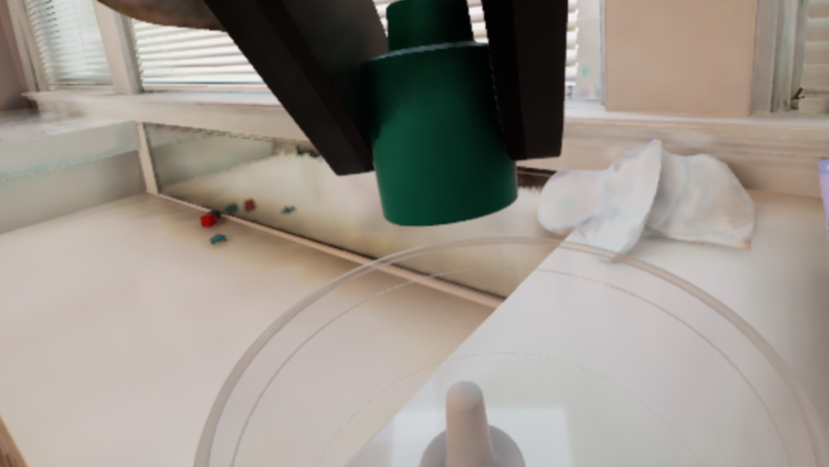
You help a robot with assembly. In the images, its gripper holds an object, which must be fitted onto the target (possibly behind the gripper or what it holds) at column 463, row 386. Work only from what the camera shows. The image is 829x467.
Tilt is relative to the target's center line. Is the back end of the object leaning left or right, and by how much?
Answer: Left, 1.7°
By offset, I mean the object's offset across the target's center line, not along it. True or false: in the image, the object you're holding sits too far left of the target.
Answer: False
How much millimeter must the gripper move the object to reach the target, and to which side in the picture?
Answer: 1 mm to the left
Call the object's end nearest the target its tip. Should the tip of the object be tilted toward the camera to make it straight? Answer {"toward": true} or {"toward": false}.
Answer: {"toward": false}
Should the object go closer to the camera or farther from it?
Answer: Farther
